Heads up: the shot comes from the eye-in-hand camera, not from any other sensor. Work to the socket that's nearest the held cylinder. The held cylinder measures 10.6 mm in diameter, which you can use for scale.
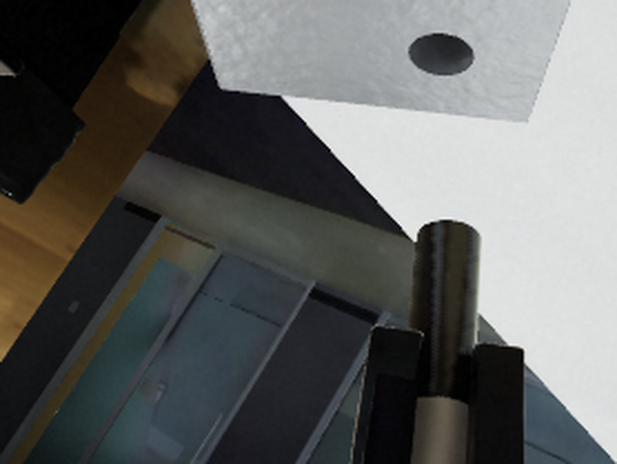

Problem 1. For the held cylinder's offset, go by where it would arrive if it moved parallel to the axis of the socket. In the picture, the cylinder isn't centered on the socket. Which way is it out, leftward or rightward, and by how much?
Rightward, 3.5 mm

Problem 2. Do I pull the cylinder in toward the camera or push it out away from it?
Pull it in toward the camera, 3.6 mm.

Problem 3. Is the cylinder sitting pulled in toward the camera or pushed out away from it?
Pushed out away from the camera, 3.6 mm.

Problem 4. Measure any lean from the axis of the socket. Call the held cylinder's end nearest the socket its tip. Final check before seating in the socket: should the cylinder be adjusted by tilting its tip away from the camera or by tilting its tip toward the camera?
It should be adjusted by tilting its tip 8° toward the camera.
